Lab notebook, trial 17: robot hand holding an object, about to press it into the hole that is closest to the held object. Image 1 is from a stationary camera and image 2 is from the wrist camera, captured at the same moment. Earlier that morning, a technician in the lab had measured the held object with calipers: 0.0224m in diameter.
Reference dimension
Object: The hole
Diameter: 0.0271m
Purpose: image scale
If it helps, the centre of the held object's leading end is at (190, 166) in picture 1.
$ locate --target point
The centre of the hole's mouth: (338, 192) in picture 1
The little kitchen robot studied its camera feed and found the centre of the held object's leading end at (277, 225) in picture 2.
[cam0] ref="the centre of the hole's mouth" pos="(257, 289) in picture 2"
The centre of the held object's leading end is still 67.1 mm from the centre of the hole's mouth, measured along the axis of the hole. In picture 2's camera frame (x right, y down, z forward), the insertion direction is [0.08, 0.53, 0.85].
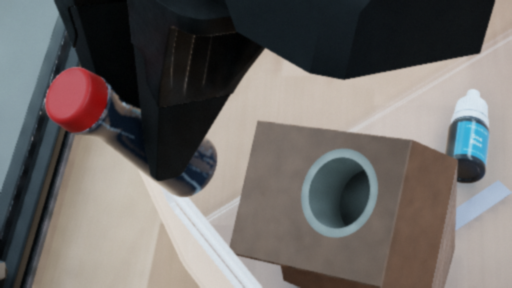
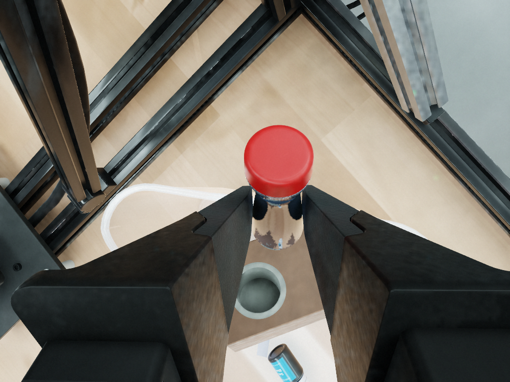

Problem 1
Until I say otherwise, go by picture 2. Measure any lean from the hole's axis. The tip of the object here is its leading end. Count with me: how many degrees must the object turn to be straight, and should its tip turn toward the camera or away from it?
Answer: 9 degrees, toward the camera.
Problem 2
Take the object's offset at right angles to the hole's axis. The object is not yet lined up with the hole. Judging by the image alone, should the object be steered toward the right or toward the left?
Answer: Toward the left
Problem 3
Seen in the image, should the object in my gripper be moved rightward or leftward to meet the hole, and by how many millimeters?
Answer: Leftward, 14.1 mm
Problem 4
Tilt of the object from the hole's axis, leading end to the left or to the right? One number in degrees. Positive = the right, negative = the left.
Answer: 0
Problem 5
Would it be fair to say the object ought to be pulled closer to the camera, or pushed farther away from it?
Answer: pulled
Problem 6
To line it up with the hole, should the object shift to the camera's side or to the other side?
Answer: the camera's side
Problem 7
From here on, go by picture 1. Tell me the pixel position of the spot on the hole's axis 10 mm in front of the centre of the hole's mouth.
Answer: (324, 187)
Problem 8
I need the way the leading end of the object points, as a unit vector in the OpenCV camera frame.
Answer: [0.53, 0.35, 0.77]
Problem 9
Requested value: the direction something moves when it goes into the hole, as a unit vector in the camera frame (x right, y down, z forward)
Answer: [0.59, 0.21, 0.78]
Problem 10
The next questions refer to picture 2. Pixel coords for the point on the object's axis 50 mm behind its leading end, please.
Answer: (278, 174)
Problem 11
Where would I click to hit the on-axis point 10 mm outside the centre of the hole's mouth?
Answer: (256, 284)
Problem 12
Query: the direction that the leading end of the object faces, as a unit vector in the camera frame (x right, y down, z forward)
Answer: [0.06, 0.39, 0.92]
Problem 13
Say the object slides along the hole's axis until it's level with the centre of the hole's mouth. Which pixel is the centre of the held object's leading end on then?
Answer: (279, 272)
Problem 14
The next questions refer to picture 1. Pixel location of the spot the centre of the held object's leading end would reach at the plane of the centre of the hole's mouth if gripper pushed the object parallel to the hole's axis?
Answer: (302, 200)
